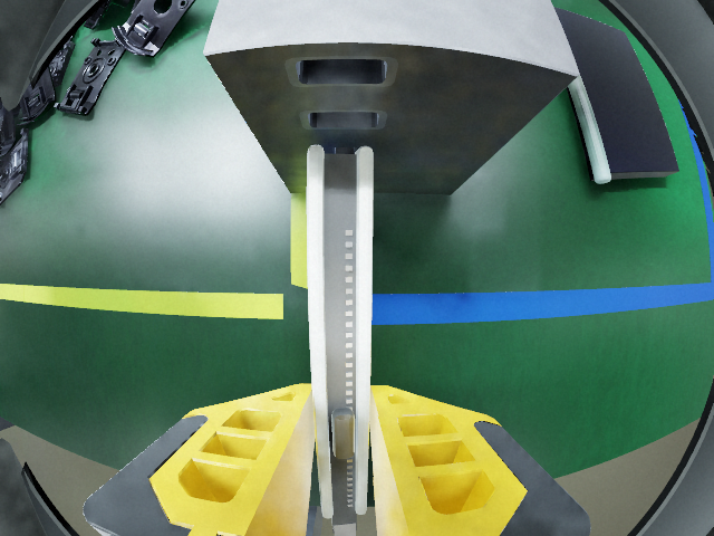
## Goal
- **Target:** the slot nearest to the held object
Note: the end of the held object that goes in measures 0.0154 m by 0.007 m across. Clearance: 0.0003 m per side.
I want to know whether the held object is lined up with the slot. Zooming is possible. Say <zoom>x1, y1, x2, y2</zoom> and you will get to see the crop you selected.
<zoom>130, 30, 500, 400</zoom>
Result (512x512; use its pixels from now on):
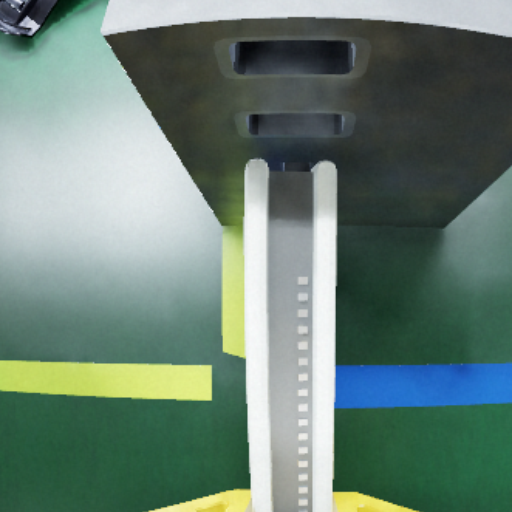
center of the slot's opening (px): x=295, y=124
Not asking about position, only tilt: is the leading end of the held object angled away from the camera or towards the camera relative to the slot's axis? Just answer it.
towards
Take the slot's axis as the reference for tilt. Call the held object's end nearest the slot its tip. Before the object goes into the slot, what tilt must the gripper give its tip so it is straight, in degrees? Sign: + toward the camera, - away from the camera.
-13°
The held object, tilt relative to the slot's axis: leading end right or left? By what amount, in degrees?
0 degrees
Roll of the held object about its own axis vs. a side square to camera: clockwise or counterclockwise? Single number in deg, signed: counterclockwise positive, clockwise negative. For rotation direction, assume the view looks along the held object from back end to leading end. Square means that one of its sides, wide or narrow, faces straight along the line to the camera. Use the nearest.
-7
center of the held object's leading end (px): x=289, y=161
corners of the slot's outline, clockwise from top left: x=244, y=114, x=345, y=113, x=341, y=135, x=249, y=135
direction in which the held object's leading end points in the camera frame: [0.00, -0.99, -0.17]
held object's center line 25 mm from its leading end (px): x=289, y=305
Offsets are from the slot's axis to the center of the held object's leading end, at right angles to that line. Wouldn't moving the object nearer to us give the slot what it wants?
Yes
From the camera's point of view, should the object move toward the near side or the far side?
Toward the near side.
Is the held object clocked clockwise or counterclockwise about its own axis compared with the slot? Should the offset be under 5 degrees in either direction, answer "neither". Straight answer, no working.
clockwise
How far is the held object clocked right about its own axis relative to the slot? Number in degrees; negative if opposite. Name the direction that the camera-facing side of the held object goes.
9
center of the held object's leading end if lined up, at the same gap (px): x=294, y=149
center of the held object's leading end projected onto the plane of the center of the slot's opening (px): x=290, y=137
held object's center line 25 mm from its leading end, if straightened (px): x=288, y=305
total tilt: 13 degrees
